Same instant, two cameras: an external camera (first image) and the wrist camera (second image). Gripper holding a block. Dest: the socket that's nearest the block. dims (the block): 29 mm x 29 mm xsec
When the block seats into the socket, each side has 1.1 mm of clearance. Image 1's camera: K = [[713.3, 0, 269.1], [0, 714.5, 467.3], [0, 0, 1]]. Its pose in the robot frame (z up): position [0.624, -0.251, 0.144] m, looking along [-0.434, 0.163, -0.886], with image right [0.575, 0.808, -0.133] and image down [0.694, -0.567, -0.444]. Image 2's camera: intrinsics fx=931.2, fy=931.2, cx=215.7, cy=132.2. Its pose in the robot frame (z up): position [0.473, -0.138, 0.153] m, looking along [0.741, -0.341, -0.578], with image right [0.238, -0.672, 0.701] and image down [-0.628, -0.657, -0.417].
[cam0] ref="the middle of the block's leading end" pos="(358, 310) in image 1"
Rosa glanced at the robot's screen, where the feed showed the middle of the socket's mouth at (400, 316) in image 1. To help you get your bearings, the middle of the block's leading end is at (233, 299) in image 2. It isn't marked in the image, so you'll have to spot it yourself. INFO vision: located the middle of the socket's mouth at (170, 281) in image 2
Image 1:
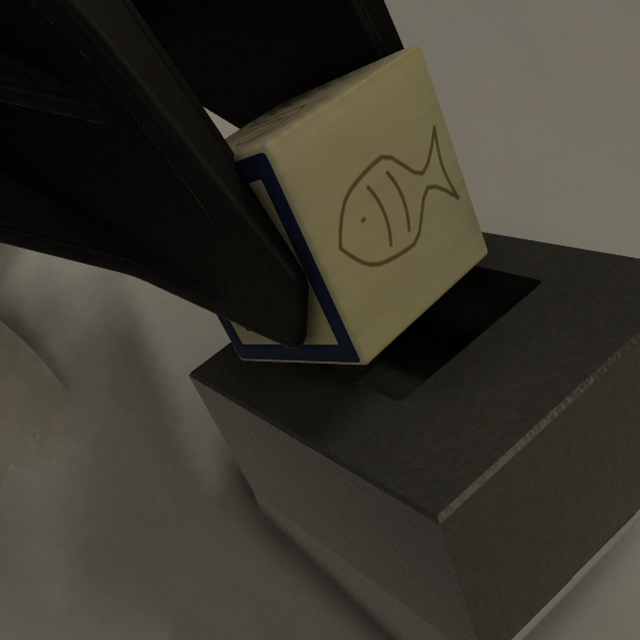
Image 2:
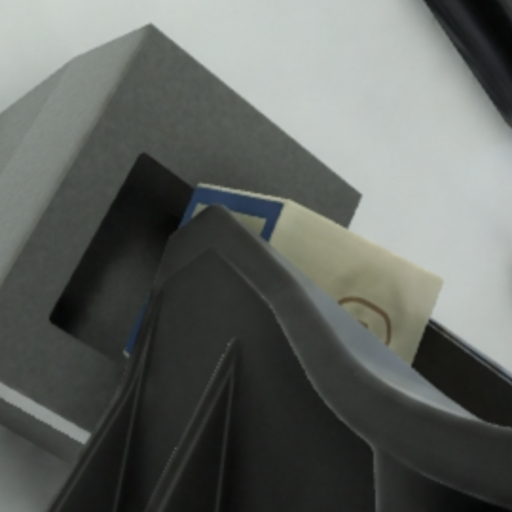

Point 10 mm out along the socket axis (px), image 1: (384, 262)
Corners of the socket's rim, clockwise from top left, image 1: (275, 346), (401, 249), (544, 280), (399, 402)
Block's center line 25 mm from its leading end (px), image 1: (288, 150)
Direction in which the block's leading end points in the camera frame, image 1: [0.44, 0.77, 0.46]
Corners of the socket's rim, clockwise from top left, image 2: (141, 149), (275, 248), (198, 413), (46, 320)
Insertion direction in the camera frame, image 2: [-0.54, 0.12, 0.84]
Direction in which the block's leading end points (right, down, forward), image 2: [-0.43, -0.03, 0.90]
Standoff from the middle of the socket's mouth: 7.0 mm
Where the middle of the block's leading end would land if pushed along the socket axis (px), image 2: (210, 298)
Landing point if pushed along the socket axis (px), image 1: (371, 347)
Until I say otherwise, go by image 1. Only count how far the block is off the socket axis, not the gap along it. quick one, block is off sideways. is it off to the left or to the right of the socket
to the left
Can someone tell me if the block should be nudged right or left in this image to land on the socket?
It should be nudged right.
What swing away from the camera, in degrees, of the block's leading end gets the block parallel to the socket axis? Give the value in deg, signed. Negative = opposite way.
10
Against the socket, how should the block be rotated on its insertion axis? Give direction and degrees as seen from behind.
Clockwise 9°
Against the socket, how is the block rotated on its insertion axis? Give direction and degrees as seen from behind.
Anticlockwise 9°
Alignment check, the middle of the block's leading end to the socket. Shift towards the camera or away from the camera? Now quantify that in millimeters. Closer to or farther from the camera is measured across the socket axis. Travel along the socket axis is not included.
Away, 5.9 mm
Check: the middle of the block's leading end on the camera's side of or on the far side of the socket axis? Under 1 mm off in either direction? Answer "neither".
Camera's side
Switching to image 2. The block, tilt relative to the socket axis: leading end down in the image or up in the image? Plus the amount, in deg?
Up, 9 deg
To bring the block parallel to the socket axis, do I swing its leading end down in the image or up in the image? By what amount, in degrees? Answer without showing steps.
Down, 9 deg
